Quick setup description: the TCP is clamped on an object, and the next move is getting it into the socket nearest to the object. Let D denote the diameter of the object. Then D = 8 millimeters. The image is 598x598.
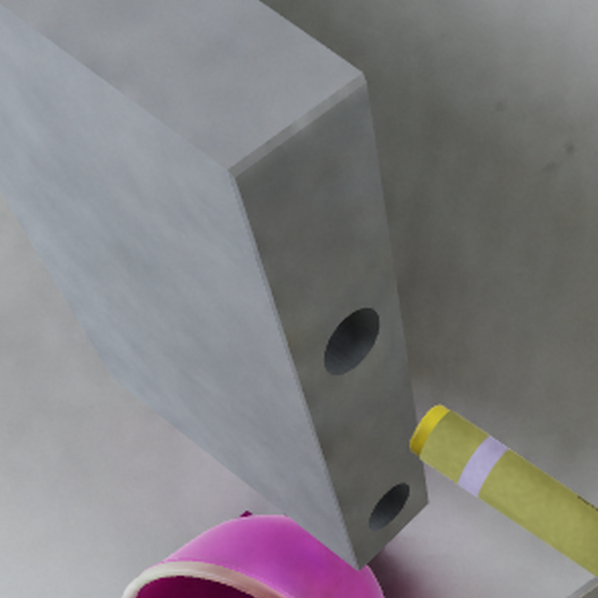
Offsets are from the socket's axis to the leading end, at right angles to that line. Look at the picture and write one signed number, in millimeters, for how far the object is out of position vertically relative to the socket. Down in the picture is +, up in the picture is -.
+3 mm
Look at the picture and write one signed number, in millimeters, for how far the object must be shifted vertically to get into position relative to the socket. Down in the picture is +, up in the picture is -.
-3 mm
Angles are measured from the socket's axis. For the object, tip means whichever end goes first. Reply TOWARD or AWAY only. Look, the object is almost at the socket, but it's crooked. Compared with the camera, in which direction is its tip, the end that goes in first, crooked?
TOWARD
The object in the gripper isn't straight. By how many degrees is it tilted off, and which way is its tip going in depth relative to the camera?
11°, tip toward the camera
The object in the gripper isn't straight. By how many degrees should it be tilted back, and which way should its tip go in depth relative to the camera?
11°, tip away from the camera
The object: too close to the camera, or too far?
Too far
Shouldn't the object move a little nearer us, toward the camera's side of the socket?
Yes
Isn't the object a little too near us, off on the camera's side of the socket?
No
